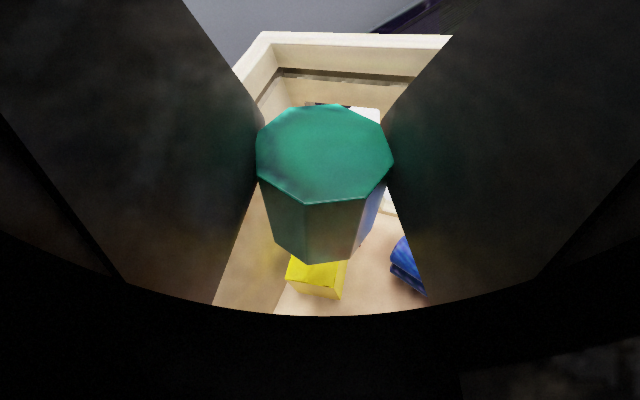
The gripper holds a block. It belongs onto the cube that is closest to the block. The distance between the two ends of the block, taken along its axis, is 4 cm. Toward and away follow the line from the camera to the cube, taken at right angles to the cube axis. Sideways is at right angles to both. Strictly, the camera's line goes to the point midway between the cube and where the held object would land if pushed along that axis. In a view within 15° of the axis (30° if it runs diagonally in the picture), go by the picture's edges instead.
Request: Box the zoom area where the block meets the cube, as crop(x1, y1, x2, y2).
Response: crop(170, 110, 410, 350)
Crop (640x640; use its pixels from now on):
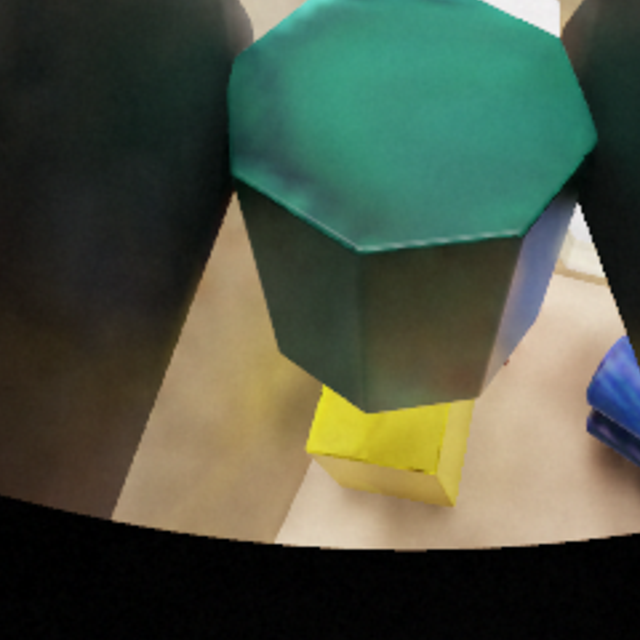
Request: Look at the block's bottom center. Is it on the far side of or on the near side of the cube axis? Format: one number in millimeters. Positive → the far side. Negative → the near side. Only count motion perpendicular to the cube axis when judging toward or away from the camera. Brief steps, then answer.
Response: Bottom at [402, 290], cube at [384, 396]
Gap along the axis ≈ 59.3 mm
Pushed straight on, it lands at [457, 424]
Its miss has a component of 59.1 px to the near side
Scale that way ≈ 4.38 px/mm
Offset = 59.1 / 4.38 = 13.5 mm
Final answer: -13.5
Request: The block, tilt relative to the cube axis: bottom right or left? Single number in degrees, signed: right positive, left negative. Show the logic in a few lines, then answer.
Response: Bottom at [402, 290]
30 mm back along its center line: [406, 158]
If it were straight, that would be at [350, 166]
The difference has a component of 52.7 px right
At about 8.63 px/mm, that's 52.7 / 8.63 = 6.1 mm
Its top leans asin(6.1 / 30) = 12° that way, so its bottom points left
Final answer: -12
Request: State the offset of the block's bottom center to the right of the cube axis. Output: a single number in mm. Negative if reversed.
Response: 11.4
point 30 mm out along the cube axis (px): [349, 338]
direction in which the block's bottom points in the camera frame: [-0.02, 0.56, 0.83]
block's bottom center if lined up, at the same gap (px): [301, 258]
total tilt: 13 degrees
